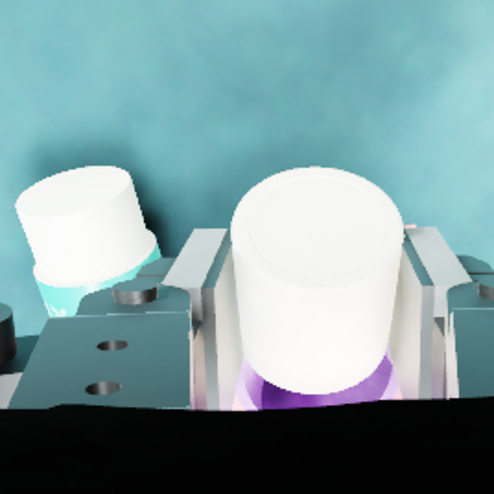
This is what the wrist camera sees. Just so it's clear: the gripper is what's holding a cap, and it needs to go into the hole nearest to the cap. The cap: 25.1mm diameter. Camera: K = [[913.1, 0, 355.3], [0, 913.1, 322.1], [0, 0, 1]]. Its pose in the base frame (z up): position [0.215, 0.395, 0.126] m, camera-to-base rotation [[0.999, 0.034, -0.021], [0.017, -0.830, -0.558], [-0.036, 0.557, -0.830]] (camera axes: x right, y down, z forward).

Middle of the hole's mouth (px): [317, 361]
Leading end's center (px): [313, 331]
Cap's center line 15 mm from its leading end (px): [316, 273]
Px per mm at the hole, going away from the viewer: 5.4
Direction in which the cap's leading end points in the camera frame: [-0.06, 0.60, 0.80]
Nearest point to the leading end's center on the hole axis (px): [313, 352]
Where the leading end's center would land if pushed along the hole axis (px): [317, 341]
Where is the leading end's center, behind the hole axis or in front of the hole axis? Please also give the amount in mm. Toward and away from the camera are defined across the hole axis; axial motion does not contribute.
Behind, 3.6 mm
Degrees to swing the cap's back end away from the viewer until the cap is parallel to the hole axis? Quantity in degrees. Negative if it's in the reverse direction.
-8
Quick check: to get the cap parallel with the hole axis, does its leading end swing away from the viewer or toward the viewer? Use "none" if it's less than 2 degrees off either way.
Away
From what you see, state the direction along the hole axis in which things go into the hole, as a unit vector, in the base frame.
[0.10, -0.85, -0.52]
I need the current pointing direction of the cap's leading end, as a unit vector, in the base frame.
[-0.06, -0.94, -0.32]
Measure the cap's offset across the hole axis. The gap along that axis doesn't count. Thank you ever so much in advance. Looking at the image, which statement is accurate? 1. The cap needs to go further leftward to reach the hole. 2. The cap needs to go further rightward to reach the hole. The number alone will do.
1
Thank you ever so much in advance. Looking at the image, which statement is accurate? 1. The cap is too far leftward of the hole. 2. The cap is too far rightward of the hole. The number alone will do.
2
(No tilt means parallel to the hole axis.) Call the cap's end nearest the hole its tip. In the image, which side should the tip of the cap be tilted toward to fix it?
Right
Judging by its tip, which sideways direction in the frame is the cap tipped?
Left
